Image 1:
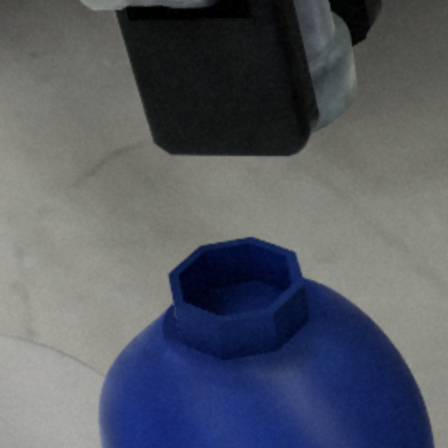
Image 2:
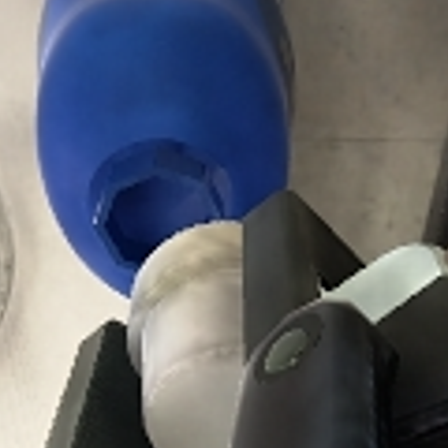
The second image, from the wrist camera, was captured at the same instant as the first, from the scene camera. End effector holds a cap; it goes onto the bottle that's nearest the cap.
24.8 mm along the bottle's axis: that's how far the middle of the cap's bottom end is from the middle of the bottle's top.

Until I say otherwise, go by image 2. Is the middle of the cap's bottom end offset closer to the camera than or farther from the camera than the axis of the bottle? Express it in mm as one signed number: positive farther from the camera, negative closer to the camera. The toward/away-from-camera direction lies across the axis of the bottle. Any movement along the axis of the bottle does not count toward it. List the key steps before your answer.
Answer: Image 2: leading end at [227, 304], bottle at [158, 225]
Image 1: leading end at [266, 99], bottle at [235, 278]
Let g be the gap along the axis, d the offset away from image 2's camera, and s the offset to the right in image 2
s ≈ 9.7 mm
In image 2 it looks 9.5 mm out along the axis: 0.49 g + 0.87 d - 0.06 s = 9.5
In image 1 it looks 23.3 mm out along the axis: 0.8 g - 0.56 d + 0.23 s = 23.3
Solving: g = 24.7 mm, d = -2.3 mm
Final answer: -2.3
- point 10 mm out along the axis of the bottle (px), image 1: [225, 220]
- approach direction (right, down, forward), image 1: [0.20, 0.83, 0.52]
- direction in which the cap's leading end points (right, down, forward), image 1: [0.21, 0.84, 0.51]
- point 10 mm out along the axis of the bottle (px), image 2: [156, 259]
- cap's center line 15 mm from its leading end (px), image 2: [230, 375]
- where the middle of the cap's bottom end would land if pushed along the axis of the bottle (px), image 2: [223, 212]
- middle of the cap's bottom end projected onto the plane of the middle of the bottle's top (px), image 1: [287, 245]
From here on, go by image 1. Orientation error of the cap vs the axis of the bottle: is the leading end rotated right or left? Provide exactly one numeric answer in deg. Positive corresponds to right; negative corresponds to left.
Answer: 1
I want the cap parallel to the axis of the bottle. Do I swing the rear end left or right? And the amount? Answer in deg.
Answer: 1 degree right
